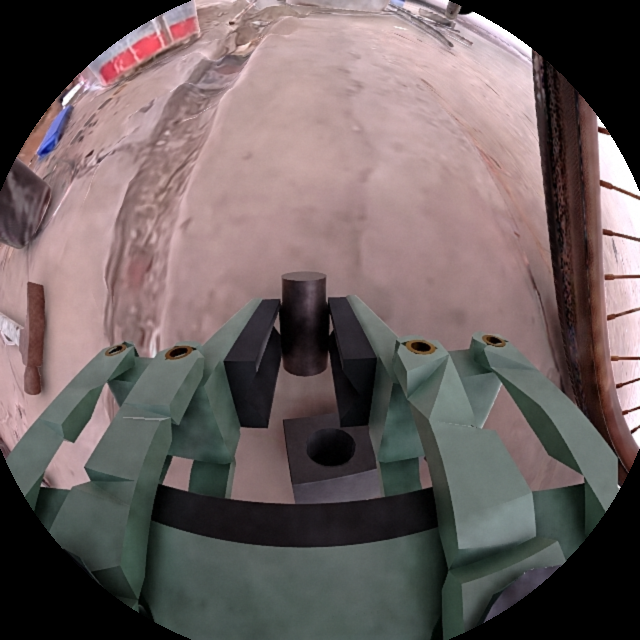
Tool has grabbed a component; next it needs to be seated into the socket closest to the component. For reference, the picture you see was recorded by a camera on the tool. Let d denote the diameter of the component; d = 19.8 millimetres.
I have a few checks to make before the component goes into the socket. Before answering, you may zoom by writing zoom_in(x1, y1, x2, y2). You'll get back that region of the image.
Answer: zoom_in(170, 180, 470, 480)
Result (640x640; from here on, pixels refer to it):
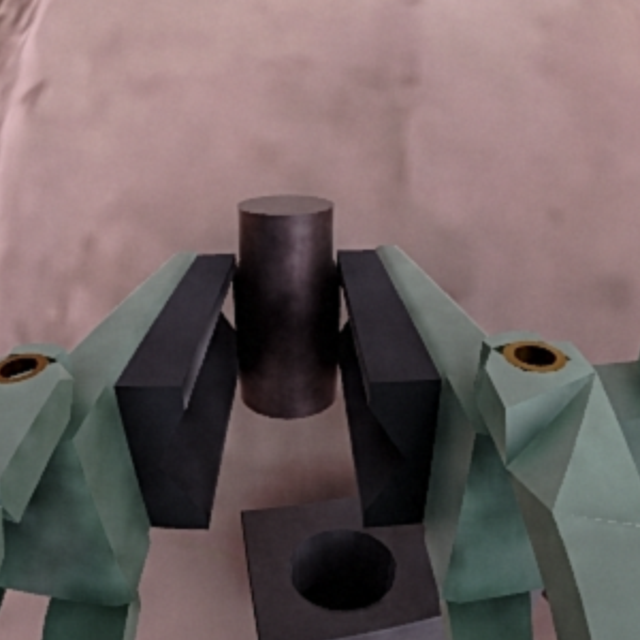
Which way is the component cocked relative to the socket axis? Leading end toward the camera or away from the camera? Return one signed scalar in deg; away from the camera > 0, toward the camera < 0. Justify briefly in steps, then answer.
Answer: Leading end at (289, 390)
30 mm back along its center line: (286, 247)
If it were straight, that would be at (285, 246)
The difference has a component of 1.0 px toward the camera
At about 1.52 px/mm, that's 1.0 / 1.52 = 0.7 mm
Its tail end leans asin(0.7 / 30) = 1° that way, so its leading end points away from the camera
Final answer: 1
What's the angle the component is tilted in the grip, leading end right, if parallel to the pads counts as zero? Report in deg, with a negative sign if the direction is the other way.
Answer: -1
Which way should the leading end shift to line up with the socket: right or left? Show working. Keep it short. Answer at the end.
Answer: Leading end at (289, 390), socket at (342, 567)
Gap along the axis ≈ 35.2 mm
Pushed straight in, it lands at (293, 512)
Its miss has a component of 48.7 px left
Scale that way ≈ 4.4 px/mm
Offset = 48.7 / 4.4 = 11.1 mm
Final answer: right
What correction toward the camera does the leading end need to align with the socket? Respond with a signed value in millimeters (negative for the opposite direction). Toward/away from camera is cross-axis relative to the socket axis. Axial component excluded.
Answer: 17.2
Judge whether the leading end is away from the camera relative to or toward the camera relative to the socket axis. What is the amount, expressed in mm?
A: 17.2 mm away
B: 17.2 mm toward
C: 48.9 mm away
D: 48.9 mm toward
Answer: A
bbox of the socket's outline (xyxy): [288, 529, 396, 610]
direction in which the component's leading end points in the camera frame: [-0.01, 0.92, 0.38]
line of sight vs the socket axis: 38°
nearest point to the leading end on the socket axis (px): (348, 441)
